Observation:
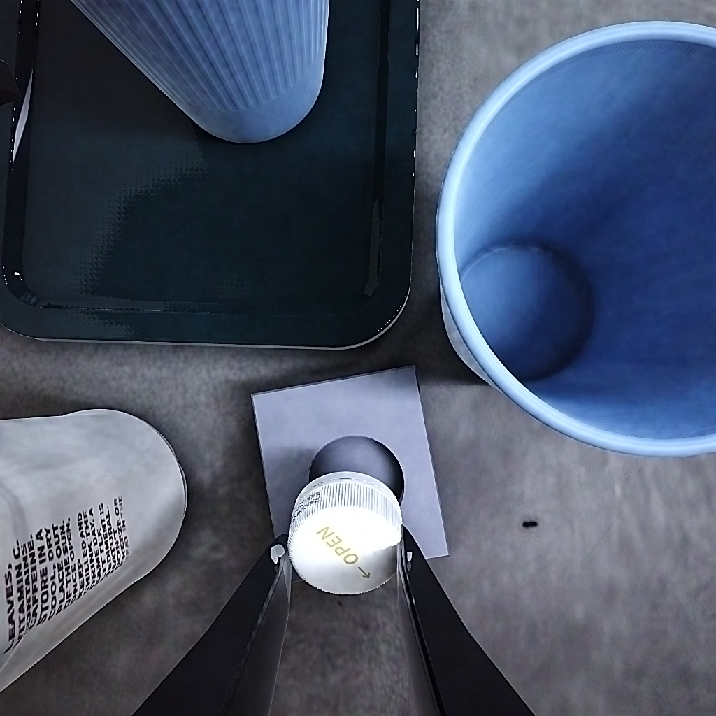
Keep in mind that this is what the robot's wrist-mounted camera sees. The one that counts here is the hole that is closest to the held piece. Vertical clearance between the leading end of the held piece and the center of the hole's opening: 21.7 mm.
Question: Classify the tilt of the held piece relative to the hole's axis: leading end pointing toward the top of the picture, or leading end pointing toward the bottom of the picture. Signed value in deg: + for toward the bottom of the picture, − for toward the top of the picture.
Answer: -28
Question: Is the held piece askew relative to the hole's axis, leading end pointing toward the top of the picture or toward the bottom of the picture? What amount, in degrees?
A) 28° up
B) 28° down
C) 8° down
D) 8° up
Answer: A
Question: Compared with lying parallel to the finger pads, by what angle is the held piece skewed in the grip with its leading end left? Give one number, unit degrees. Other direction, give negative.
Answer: 0
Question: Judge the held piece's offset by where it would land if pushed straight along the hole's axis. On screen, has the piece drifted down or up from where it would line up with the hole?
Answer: Down
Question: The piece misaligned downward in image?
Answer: Yes
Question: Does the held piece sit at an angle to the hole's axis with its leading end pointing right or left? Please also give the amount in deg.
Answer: 0°
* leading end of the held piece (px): (347, 515)
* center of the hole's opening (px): (354, 485)
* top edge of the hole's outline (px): (354, 435)
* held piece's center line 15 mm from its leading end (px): (344, 554)
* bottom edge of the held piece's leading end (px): (348, 555)
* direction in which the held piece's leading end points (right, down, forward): [0.03, -0.42, 0.91]
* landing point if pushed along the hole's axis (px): (350, 500)
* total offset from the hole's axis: 4.9 mm
